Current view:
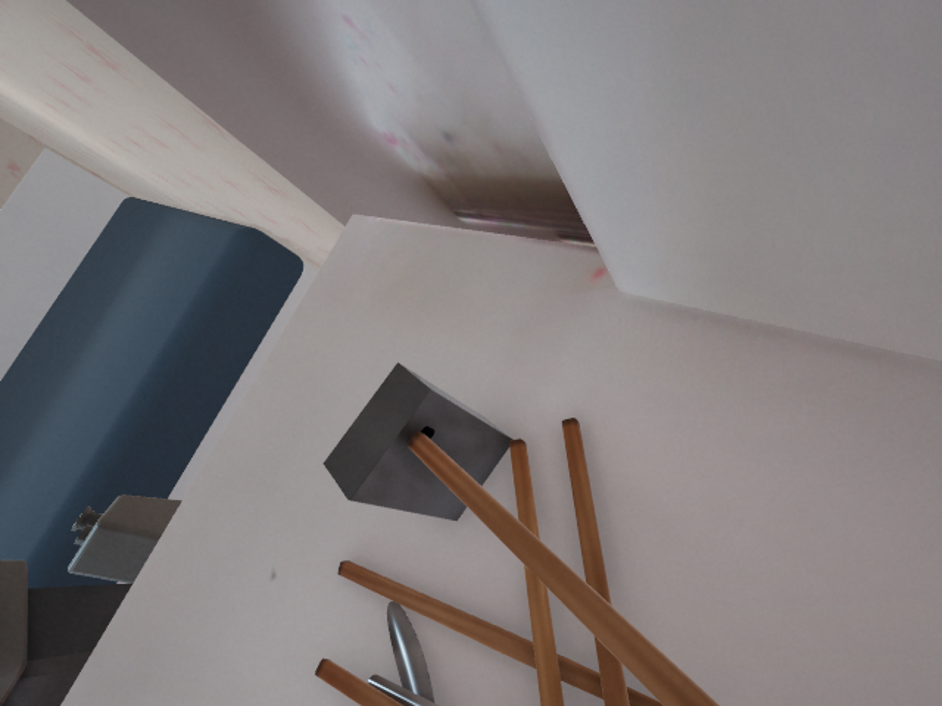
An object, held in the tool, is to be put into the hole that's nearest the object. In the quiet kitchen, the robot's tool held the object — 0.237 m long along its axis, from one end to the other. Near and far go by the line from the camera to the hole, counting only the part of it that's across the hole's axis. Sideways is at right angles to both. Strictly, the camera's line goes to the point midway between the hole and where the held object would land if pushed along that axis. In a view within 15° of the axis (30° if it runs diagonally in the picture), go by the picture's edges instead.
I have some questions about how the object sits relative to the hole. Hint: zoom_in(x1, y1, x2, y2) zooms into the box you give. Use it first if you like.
zoom_in(330, 350, 480, 500)
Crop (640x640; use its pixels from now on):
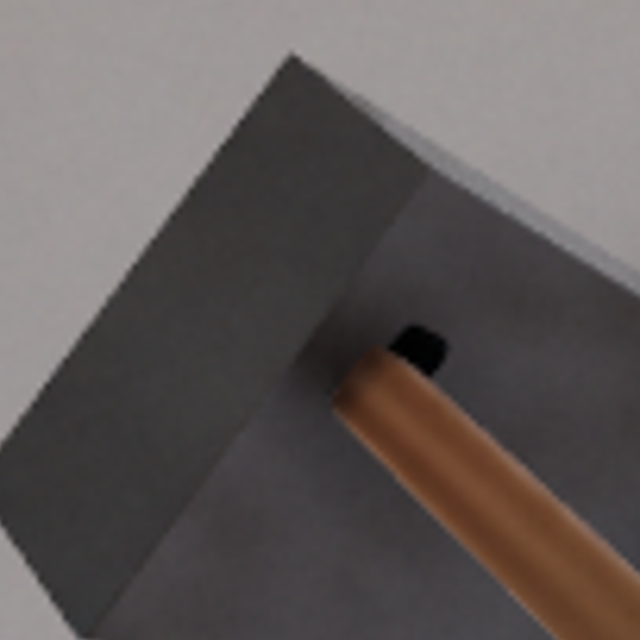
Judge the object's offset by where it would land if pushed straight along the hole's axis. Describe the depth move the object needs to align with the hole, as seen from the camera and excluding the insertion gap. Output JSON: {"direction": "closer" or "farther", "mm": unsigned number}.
{"direction": "farther", "mm": 3.9}
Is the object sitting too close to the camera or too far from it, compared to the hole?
Too close
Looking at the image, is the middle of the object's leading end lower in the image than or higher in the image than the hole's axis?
Lower
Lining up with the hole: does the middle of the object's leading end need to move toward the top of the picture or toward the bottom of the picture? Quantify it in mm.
3.6 mm up
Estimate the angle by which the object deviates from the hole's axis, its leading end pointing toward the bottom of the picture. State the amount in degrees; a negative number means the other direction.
1
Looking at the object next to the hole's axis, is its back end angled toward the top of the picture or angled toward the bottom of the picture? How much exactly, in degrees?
1 deg up
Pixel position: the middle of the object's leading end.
[369, 384]
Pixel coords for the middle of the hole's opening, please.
[406, 367]
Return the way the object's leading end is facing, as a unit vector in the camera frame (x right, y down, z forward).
[-0.63, -0.37, 0.69]
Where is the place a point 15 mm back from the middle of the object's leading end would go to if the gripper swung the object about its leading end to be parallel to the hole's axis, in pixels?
[463, 478]
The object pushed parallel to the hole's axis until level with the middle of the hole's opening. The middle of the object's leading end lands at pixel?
[362, 377]
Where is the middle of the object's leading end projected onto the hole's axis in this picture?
[413, 373]
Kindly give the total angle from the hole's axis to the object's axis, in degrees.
4
